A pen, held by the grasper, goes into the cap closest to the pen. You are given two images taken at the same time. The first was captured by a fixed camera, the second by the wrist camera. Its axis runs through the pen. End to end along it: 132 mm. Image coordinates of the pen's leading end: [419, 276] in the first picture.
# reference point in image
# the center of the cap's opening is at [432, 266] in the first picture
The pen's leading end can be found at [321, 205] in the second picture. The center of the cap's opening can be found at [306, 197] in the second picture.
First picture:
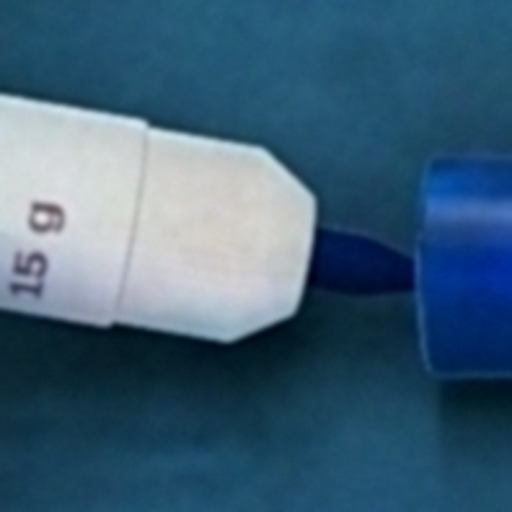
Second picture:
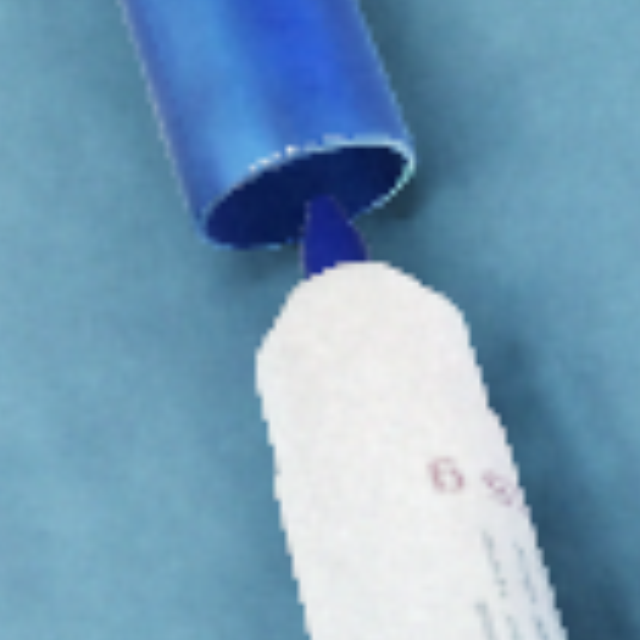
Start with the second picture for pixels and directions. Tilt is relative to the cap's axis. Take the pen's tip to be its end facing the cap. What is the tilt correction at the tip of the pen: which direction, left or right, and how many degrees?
Left, 4°
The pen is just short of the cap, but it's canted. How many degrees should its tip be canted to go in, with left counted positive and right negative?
+4°
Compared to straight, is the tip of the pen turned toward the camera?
No
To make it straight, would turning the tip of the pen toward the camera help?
Yes
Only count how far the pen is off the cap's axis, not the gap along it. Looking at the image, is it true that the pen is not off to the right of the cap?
No
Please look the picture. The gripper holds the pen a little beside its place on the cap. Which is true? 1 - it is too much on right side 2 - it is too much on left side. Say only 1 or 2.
1
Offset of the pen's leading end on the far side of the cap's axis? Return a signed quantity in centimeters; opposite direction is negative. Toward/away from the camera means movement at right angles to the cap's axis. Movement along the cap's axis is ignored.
0.0
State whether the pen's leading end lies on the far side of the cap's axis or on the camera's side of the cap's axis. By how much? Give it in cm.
0.0 cm
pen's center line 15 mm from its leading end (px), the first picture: [202, 237]
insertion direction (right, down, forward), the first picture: [0.98, -0.01, -0.18]
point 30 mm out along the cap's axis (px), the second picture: [460, 631]
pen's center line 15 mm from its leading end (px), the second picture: [371, 393]
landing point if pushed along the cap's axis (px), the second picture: [317, 193]
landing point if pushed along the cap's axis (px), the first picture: [432, 276]
